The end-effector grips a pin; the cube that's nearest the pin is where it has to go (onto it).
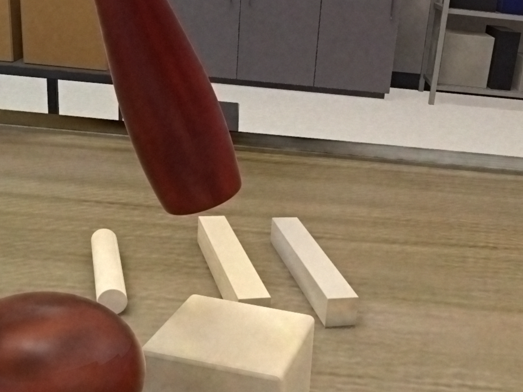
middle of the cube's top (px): x=232, y=330
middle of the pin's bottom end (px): x=203, y=197
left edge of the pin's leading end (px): x=164, y=209
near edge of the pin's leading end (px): x=203, y=213
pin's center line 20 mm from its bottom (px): x=169, y=106
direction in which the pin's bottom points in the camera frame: [0.26, 0.85, 0.46]
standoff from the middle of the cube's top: 26.2 mm
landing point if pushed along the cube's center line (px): x=199, y=311
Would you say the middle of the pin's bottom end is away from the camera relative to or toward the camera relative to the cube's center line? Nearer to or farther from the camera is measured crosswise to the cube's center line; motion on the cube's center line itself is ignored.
away
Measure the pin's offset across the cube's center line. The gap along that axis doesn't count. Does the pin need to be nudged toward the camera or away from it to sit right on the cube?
Toward it
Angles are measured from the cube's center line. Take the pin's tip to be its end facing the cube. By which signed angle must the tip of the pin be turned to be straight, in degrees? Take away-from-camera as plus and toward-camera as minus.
-3°
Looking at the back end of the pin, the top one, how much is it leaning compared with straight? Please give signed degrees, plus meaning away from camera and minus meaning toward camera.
-3°
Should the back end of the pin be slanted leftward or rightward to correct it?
It should be slanted rightward.
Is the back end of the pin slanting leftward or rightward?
It slants leftward.
